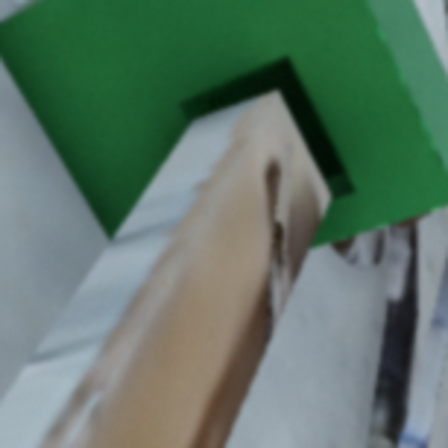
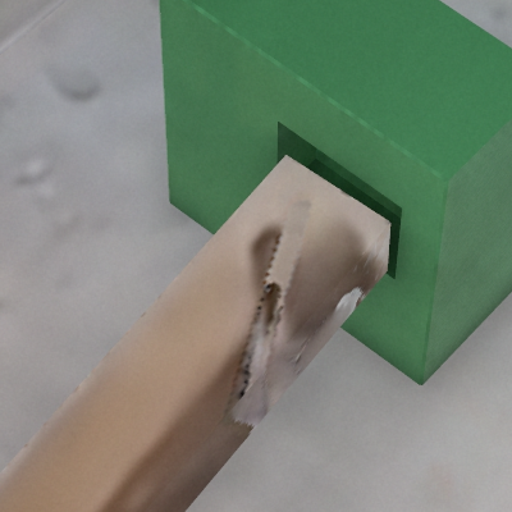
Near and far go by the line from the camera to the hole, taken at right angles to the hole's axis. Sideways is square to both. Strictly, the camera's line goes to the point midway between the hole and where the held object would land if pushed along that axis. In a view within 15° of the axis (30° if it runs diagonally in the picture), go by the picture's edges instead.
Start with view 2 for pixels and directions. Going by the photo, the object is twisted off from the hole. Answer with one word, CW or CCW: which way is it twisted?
CW

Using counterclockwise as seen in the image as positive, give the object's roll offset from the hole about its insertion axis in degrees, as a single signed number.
-2

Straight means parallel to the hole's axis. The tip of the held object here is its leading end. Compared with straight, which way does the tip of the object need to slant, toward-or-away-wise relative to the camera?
Away from the camera

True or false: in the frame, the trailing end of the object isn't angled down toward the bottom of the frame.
False

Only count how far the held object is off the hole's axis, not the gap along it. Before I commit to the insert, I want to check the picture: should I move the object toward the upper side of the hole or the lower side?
Move it toward the upper side in the picture.

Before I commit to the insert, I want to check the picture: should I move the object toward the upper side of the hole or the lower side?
Move it toward the upper side in the picture.
